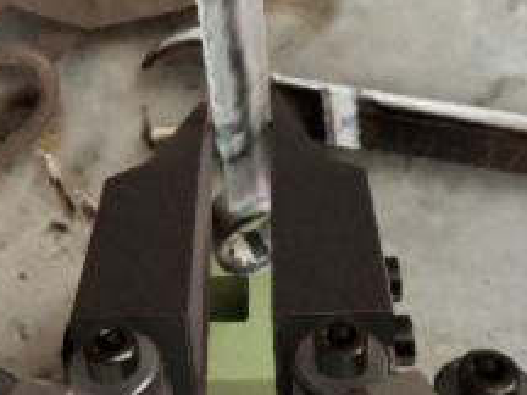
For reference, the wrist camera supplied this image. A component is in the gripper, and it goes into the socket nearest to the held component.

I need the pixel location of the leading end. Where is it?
[257, 256]

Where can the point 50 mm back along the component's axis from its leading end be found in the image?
[229, 51]

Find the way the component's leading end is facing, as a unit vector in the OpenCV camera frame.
[0.10, 0.78, 0.61]

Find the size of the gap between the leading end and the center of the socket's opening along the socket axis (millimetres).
19.9 mm

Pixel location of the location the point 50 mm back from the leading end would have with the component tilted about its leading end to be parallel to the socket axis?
[239, 54]

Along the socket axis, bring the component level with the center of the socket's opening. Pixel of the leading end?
[262, 315]

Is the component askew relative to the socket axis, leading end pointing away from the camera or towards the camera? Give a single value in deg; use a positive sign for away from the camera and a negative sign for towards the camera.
-1.3

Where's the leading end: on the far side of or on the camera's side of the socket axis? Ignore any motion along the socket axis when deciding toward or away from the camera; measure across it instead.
Camera's side

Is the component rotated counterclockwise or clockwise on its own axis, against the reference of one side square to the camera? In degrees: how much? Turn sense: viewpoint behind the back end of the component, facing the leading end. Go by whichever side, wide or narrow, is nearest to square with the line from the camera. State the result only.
Counterclockwise, 18.4 degrees

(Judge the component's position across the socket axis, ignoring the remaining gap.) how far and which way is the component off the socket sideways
12.9 mm right

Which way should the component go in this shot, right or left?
It should go left.

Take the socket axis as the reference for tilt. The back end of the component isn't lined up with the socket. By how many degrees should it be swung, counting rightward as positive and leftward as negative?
+1.6°

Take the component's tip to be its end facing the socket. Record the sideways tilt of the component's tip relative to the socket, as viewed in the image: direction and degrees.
Right, 1.6°

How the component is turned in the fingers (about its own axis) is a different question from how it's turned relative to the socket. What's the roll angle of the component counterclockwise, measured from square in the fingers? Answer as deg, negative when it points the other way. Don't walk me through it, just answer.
24.3

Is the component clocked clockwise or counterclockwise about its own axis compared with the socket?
Counterclockwise

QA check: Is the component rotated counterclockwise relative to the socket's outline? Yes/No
Yes
